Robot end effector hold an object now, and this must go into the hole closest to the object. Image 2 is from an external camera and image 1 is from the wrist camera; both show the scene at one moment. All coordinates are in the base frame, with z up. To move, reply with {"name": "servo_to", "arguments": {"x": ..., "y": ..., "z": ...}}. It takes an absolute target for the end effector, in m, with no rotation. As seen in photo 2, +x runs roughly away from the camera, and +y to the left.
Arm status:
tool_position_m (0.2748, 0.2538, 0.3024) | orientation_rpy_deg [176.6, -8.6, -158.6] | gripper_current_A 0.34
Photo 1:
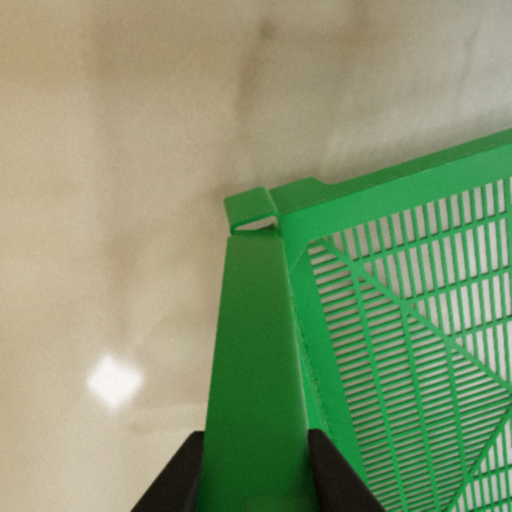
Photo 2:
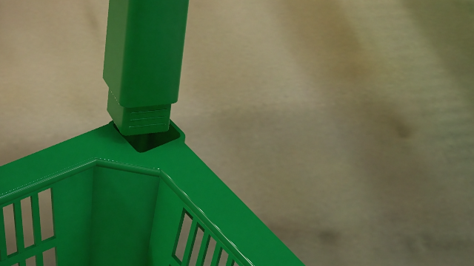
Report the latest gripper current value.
0.34 A
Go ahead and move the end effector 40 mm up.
{"name": "servo_to", "arguments": {"x": 0.2748, "y": 0.2538, "z": 0.3424}}
